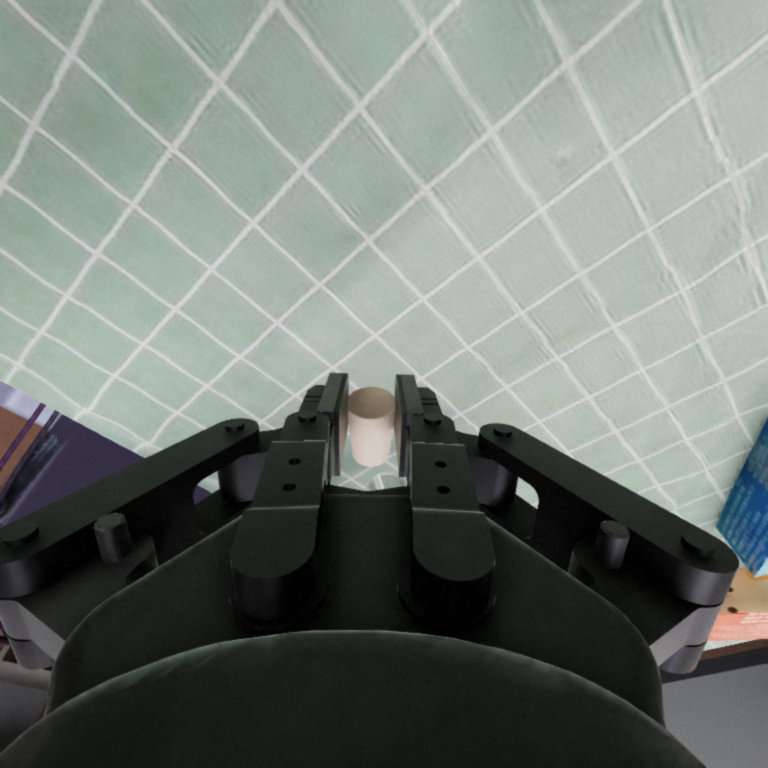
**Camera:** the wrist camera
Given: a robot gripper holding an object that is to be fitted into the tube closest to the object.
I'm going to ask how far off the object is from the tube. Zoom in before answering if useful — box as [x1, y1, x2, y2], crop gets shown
[270, 360, 450, 540]
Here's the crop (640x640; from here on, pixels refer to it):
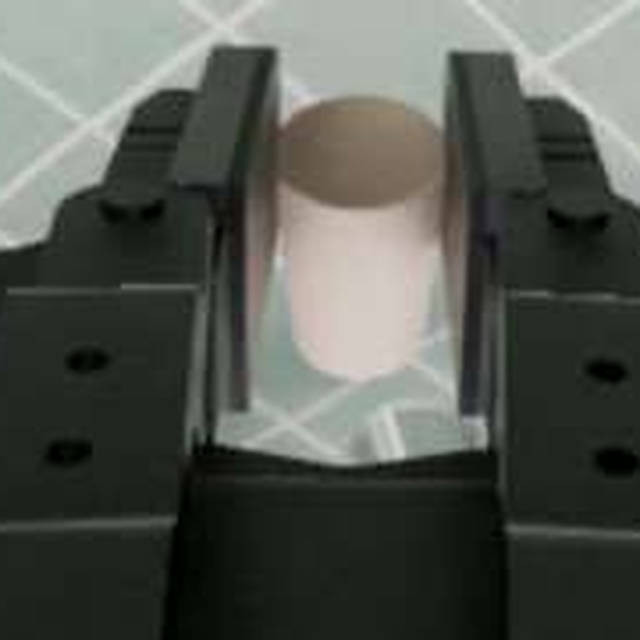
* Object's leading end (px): x=358, y=331
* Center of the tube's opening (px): x=413, y=459
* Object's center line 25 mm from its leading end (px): x=360, y=168
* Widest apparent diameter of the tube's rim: 136 px
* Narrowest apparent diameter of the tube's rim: 112 px
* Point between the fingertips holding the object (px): x=360, y=160
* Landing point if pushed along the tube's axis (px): x=395, y=460
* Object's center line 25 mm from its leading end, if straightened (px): x=314, y=180
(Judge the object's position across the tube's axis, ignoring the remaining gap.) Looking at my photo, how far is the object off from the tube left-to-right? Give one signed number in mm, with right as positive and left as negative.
-2.1 mm
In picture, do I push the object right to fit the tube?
Yes
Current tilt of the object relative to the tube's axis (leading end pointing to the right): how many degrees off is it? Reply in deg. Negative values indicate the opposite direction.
-12
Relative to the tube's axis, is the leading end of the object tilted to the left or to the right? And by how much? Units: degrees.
Left, 12°
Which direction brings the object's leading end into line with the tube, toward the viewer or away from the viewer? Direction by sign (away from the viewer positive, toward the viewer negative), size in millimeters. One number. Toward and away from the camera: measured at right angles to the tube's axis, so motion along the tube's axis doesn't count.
-0.7
